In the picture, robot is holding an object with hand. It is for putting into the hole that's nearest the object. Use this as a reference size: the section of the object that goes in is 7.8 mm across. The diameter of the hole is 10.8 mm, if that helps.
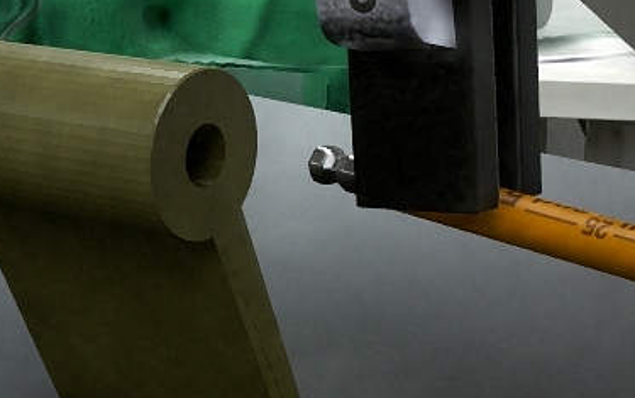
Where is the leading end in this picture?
x=316, y=161

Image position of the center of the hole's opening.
x=205, y=155

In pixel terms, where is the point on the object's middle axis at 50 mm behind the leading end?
x=601, y=242

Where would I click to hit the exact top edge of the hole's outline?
x=210, y=122

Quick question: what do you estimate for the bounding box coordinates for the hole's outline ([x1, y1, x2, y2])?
[185, 123, 225, 187]

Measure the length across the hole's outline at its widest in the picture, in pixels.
65 px

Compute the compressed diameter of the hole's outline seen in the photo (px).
39 px

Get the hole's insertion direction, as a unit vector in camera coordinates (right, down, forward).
[-0.80, -0.13, 0.58]

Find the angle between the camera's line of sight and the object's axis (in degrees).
57 degrees

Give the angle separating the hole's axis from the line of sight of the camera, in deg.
53 degrees

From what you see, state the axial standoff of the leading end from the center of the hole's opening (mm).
24 mm

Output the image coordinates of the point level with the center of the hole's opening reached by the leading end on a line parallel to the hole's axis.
x=196, y=143

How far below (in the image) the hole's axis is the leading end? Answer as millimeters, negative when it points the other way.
-2

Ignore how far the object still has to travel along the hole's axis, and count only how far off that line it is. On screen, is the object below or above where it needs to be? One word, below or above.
above

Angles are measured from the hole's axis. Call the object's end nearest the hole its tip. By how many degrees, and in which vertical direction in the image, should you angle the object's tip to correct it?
6° down

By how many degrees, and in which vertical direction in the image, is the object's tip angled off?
6° up

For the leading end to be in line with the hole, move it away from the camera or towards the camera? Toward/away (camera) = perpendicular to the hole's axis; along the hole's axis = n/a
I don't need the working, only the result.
Away

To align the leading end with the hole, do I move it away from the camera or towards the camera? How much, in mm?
Away, 3 mm
